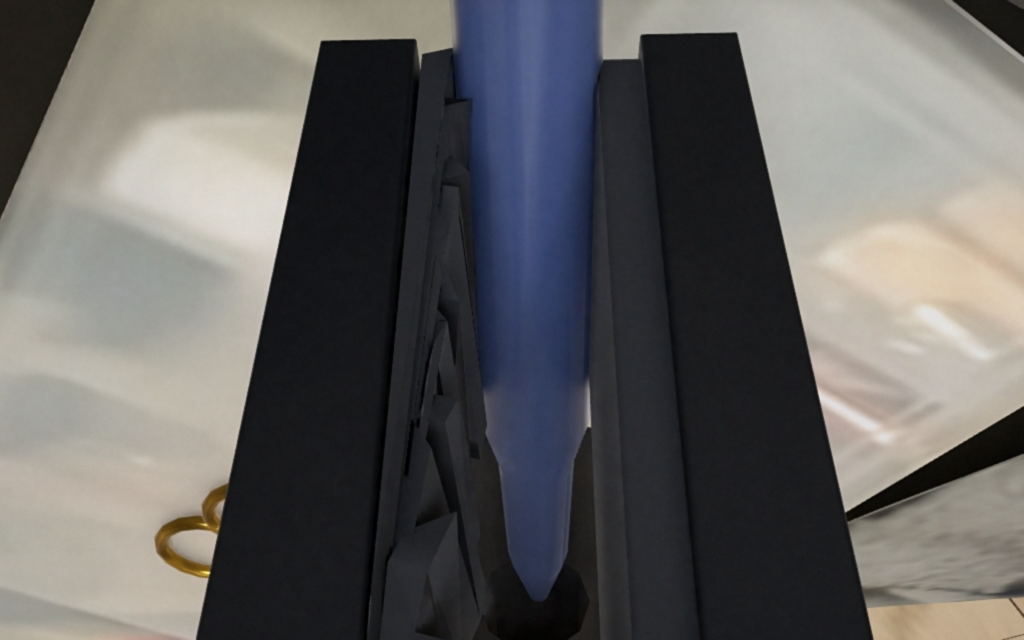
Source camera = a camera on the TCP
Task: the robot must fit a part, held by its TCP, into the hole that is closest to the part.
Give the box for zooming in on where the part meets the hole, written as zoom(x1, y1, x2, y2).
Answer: zoom(380, 290, 730, 640)
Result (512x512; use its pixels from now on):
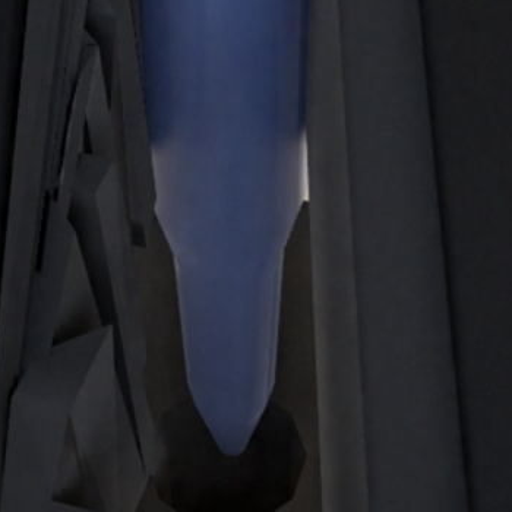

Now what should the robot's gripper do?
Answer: Swing the part's back end 5 degrees nearer to the camera, pivoting on its leading end. Then guide it straight in.

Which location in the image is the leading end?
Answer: (232, 444)

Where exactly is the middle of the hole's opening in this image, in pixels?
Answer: (226, 455)

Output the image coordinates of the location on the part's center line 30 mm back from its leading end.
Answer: (226, 152)

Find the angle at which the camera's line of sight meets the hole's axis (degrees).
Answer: 29 degrees

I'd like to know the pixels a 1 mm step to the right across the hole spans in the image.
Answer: 13.6

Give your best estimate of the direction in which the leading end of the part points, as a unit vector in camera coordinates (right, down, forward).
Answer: [0.03, 0.75, 0.66]

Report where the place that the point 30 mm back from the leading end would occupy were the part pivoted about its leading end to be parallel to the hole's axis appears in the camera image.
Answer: (220, 185)

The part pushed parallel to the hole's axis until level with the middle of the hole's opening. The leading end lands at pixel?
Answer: (232, 457)

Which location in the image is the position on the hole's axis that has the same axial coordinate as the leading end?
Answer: (225, 441)
